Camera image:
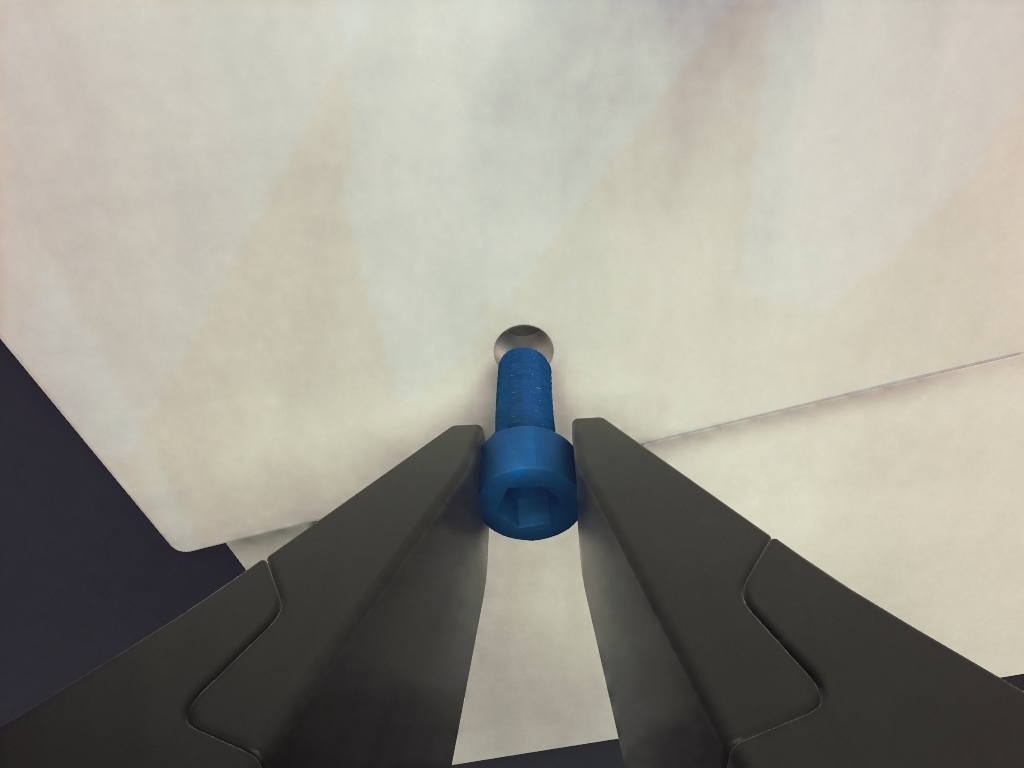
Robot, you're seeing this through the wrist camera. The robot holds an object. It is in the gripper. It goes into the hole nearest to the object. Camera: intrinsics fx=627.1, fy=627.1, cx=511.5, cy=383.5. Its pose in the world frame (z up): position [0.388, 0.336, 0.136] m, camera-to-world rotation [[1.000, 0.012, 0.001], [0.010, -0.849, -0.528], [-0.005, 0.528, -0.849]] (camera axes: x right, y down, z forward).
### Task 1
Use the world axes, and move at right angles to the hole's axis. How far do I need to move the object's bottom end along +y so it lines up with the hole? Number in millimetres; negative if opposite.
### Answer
1.6

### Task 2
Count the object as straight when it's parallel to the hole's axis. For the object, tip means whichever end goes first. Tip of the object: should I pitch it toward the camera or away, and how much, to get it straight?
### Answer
Away, 5°

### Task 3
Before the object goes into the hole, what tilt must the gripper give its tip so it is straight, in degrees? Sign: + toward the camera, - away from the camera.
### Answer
-5°

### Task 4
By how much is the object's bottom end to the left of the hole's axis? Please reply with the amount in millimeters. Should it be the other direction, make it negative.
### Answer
-0.1

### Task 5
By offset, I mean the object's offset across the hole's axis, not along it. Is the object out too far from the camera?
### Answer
Yes

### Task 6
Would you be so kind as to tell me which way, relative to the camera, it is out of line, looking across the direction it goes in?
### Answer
Away from the camera

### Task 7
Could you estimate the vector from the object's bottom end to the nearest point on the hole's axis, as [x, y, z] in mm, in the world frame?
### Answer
[-0.2, 1.6, 0.0]

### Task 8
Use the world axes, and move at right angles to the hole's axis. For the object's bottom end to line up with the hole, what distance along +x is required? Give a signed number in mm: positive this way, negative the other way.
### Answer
-0.2

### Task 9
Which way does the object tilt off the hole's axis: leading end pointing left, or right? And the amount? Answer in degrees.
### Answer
1 deg left

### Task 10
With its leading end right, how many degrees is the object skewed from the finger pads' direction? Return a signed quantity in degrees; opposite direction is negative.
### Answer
-2

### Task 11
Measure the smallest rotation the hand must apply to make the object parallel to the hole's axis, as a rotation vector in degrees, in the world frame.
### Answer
[-5, -1, 0]

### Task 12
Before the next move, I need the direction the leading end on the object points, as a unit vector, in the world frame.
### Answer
[-0.01, 0.09, -1.00]
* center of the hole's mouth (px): (523,352)
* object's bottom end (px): (524,368)
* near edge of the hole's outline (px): (522,325)
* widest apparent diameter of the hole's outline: 59 px
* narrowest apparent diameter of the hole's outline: 52 px
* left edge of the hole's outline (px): (493,353)
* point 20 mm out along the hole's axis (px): (525,429)
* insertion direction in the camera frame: [0.01, -0.53, 0.85]
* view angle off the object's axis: 36 deg
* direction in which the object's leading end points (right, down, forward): [-0.01, -0.60, 0.80]
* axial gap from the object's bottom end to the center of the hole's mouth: 2.1 mm
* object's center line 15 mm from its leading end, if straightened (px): (525,426)
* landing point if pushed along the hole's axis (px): (524,361)
